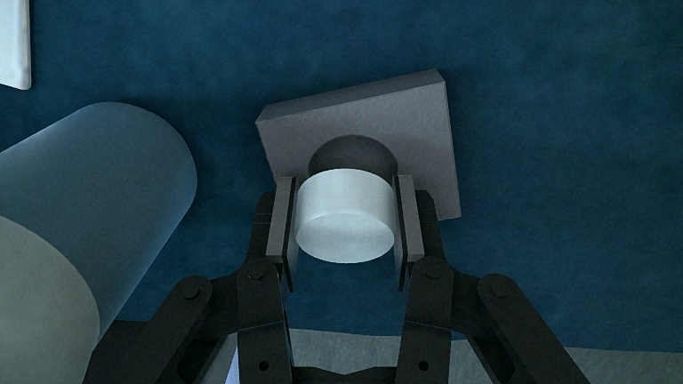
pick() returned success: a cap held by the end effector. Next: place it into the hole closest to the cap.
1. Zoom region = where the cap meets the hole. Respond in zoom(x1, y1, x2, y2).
zoom(280, 100, 470, 290)
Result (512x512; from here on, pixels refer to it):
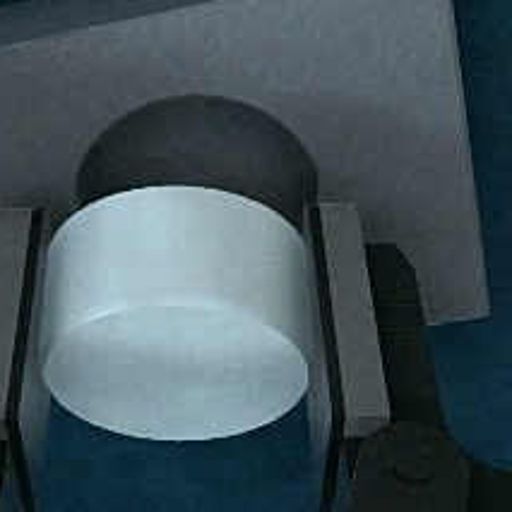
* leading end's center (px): x=177, y=269
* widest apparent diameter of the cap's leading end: 262 px
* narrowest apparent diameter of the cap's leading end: 152 px
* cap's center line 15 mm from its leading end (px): x=176, y=362
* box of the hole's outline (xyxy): [70, 94, 323, 321]
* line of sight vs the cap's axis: 54 degrees
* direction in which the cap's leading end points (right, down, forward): [0.02, -0.80, 0.60]
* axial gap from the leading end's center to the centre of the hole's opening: 19 mm
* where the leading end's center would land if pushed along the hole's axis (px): x=181, y=209
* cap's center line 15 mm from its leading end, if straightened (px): x=175, y=325
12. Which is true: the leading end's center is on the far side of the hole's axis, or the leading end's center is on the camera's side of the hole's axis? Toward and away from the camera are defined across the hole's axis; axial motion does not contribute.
camera's side
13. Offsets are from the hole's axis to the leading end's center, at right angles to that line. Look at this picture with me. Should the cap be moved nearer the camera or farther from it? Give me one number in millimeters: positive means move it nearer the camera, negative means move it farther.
-1 mm
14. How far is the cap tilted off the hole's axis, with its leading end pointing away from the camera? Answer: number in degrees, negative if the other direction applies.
-26
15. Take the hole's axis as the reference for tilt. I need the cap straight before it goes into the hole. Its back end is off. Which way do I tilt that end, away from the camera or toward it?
Toward the camera.
